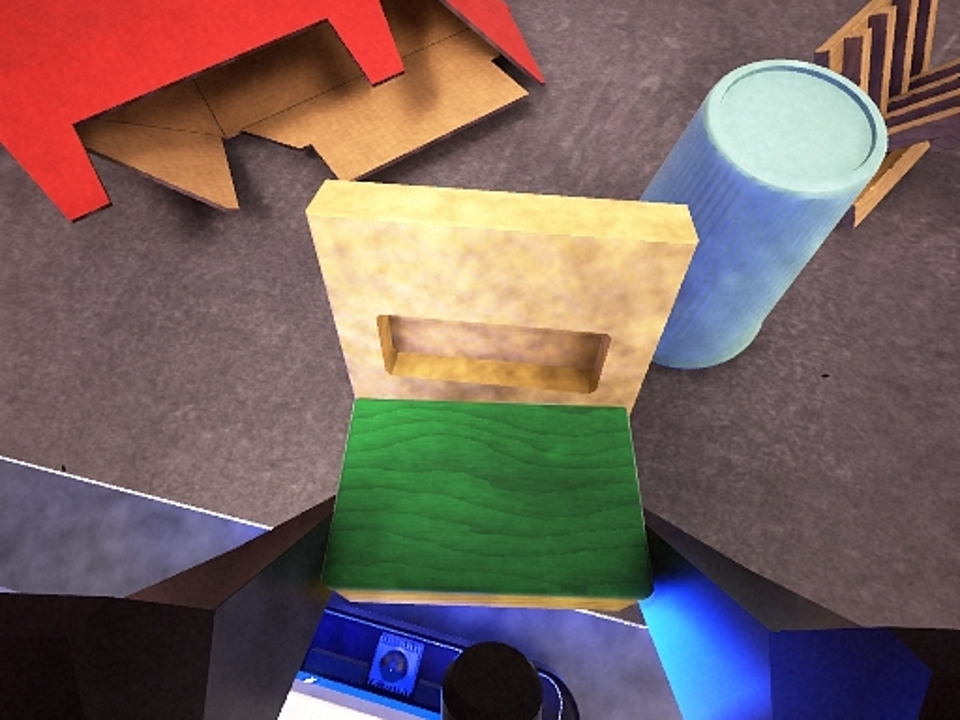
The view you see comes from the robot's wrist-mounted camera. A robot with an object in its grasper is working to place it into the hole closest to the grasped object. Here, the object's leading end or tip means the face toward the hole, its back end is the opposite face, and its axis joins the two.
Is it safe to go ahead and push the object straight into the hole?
Not yet. Tilt the object's back end 5° left and 10° to the near side, pivoting on its leading end. Shift the object 2.1 mm left and 4.5 mm to the far side. Then guide it straight in.
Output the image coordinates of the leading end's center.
(489, 421)
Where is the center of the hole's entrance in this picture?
(490, 356)
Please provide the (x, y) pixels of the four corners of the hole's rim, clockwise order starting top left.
(375, 313), (612, 334), (595, 394), (386, 374)
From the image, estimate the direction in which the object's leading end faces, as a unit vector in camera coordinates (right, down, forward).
[0.03, -0.84, 0.54]
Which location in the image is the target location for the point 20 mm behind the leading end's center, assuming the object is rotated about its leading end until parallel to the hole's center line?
(482, 484)
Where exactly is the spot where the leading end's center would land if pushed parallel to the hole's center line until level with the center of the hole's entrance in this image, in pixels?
(498, 347)
